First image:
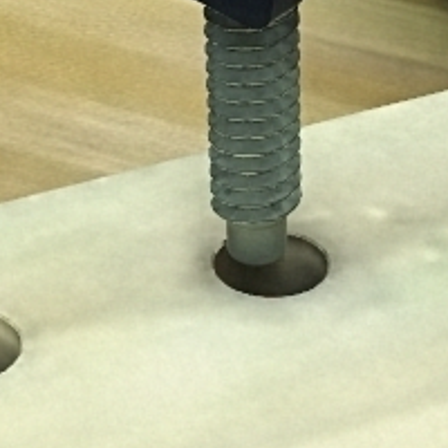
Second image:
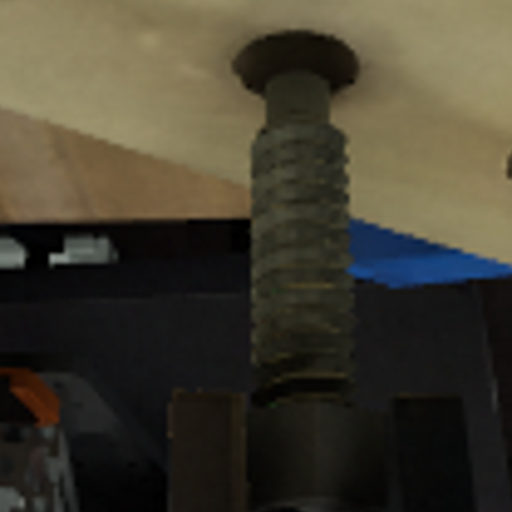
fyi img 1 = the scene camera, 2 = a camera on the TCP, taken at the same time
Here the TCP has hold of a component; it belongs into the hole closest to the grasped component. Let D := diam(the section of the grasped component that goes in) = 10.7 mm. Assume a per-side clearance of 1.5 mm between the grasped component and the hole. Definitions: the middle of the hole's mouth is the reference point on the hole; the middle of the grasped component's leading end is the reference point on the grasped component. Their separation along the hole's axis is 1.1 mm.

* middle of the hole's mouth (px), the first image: [270, 262]
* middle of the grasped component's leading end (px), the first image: [257, 250]
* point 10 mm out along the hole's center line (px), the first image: [272, 194]
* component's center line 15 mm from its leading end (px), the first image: [254, 148]
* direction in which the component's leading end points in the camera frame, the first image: [0.10, 0.84, 0.54]
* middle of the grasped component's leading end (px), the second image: [296, 85]
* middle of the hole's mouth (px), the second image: [296, 68]
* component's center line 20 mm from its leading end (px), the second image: [301, 243]
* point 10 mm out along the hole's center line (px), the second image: [296, 143]
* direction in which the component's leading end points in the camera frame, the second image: [-0.01, -0.79, 0.61]
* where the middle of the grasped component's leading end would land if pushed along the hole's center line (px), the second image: [296, 77]
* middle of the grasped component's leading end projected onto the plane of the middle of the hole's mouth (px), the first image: [257, 257]
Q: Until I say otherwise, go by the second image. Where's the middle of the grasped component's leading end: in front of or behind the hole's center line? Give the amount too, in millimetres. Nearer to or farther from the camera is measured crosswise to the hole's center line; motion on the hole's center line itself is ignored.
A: behind, 2 mm
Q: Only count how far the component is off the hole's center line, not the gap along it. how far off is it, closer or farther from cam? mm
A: farther, 2 mm
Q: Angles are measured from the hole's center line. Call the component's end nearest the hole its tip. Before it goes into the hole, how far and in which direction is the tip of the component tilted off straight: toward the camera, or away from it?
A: 1.8° toward the camera
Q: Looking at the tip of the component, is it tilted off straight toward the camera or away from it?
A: Toward
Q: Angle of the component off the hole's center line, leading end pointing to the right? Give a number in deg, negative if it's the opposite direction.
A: -1.3
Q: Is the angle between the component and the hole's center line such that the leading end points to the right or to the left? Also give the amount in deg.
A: left, 1.3°
